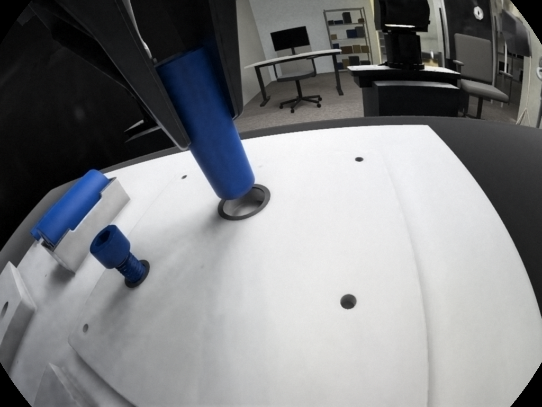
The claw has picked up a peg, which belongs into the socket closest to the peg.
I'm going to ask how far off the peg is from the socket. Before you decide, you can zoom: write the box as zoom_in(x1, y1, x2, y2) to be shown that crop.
zoom_in(140, 40, 370, 270)
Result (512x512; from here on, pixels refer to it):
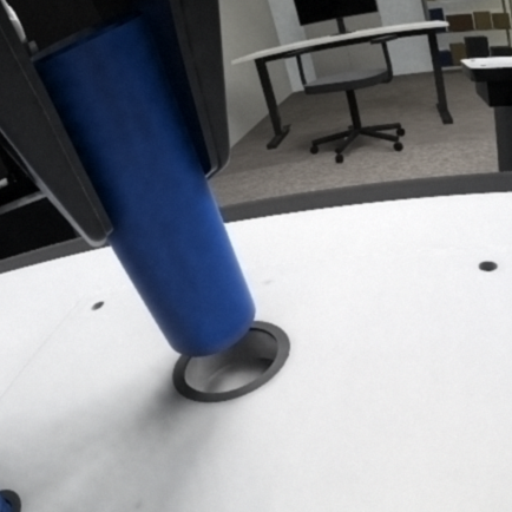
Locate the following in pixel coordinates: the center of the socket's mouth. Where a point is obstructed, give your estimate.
(229, 357)
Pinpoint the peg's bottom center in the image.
(210, 321)
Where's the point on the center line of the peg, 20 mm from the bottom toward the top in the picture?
(164, 226)
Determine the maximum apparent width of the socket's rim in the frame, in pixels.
100
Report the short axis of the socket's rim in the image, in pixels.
57
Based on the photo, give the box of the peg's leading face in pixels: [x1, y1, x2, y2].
[167, 288, 256, 358]
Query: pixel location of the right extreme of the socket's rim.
(276, 338)
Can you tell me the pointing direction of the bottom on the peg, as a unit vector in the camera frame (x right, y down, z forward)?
[0.22, 0.61, 0.76]
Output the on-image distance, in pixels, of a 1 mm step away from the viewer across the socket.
3.3
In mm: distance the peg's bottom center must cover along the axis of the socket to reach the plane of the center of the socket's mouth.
6.8 mm
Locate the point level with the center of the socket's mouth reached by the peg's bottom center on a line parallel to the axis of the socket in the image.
(223, 352)
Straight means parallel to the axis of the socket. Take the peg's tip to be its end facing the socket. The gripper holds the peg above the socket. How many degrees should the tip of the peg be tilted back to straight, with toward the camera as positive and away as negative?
+11°
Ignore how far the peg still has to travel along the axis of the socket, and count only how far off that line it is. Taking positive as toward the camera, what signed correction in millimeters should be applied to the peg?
+2.2 mm
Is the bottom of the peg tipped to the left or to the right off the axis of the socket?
right
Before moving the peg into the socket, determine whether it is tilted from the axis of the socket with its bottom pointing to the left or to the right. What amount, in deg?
3 degrees right
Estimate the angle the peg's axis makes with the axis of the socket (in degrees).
12
